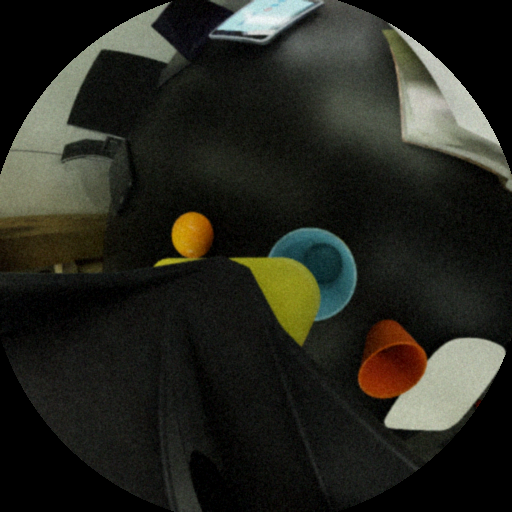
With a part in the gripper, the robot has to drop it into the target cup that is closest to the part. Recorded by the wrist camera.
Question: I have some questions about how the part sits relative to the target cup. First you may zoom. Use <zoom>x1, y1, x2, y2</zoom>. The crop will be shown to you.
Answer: <zoom>190, 190, 410, 410</zoom>
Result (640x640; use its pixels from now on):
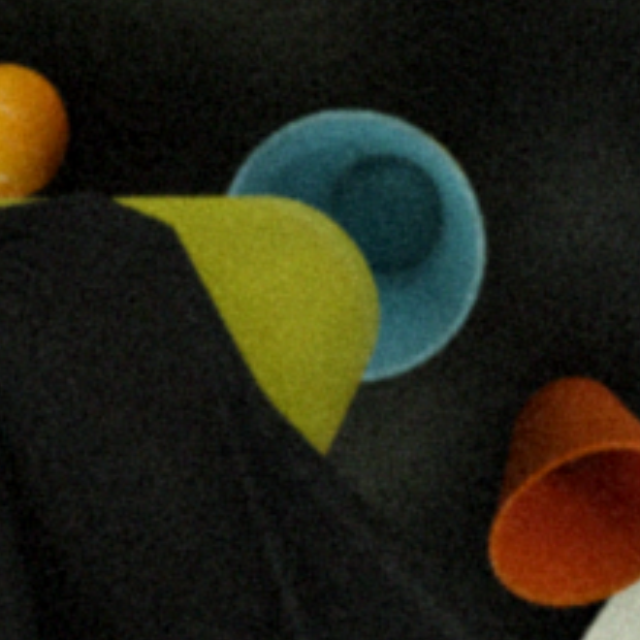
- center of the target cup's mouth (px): [345, 251]
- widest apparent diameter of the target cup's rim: 257 px
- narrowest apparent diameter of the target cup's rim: 246 px
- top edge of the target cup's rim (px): [348, 117]
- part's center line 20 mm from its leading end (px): [233, 331]
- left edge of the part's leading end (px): [189, 285]
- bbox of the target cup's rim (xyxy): [225, 118, 475, 374]
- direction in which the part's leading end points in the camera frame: [0.60, -0.14, 0.79]
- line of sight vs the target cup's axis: 17°
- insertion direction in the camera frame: [0.47, -0.09, 0.88]
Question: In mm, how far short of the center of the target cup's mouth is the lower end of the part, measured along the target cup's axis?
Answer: Unclear from this far: probably 17 to 33 mm. A closer look would settle it.
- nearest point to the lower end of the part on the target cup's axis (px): [325, 270]
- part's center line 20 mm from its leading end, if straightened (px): [245, 329]
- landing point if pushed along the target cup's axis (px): [302, 282]
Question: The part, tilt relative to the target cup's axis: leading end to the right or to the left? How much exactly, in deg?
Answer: right, 9°
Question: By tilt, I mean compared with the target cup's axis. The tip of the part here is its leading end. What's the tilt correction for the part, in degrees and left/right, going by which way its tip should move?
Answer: 9° left
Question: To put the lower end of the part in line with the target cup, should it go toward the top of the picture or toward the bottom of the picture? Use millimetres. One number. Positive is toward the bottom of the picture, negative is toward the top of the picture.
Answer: -9.9
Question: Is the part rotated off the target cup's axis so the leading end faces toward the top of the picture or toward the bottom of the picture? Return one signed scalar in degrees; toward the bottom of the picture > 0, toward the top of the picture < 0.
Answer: -3
